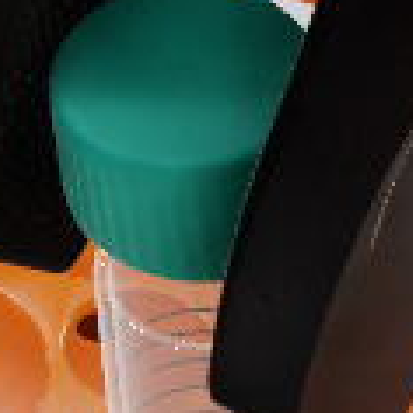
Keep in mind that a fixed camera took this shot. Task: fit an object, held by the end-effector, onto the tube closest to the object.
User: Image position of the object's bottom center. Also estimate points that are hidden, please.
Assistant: [201, 171]
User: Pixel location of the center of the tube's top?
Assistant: [204, 270]
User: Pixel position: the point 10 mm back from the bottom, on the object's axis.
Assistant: [183, 81]
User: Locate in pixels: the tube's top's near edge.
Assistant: [210, 355]
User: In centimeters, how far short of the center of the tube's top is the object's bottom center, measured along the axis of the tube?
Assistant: 0.39 cm
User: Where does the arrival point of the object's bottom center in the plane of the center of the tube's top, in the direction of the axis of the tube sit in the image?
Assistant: [204, 208]
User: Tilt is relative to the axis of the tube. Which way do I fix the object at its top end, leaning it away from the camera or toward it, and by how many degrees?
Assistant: Away from the camera, 8°
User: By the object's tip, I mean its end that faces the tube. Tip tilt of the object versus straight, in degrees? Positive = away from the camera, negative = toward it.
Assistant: +8°
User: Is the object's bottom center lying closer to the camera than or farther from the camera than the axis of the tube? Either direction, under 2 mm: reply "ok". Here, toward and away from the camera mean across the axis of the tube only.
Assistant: Farther
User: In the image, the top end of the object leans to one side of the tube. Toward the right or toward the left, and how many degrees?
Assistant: Toward the left, 5°
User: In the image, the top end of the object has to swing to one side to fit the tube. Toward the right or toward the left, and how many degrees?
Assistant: Toward the right, 5°
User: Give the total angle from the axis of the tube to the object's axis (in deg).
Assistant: 10 degrees
